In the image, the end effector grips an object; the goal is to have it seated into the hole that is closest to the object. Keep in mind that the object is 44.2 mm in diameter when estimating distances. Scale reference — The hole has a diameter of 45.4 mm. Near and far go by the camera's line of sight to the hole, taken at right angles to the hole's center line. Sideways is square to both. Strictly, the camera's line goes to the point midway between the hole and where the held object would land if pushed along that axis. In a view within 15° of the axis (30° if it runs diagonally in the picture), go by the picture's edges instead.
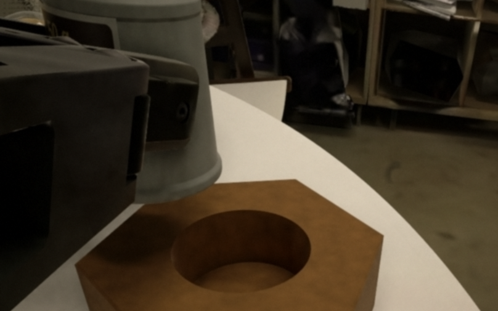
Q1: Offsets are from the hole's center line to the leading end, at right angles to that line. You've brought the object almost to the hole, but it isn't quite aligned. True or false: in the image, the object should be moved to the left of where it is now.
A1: False
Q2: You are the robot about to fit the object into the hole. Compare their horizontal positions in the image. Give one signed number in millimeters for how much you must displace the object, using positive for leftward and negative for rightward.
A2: -26 mm
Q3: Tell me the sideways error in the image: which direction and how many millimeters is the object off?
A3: Left, 26 mm
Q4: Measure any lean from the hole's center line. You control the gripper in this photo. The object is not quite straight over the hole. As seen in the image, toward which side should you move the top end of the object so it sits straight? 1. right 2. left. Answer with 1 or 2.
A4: 2
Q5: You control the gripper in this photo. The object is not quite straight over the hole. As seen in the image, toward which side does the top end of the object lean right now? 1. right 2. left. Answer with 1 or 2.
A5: 1
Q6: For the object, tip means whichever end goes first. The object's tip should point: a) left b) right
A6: b
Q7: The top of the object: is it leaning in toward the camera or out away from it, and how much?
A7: Out away from the camera, 4 degrees
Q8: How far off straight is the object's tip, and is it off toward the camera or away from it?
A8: 4°, toward the camera
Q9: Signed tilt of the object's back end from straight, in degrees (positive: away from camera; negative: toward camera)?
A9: +4°
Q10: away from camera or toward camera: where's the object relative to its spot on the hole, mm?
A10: away from camera, 14 mm
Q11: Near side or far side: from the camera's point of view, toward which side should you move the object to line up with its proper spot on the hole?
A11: Near side
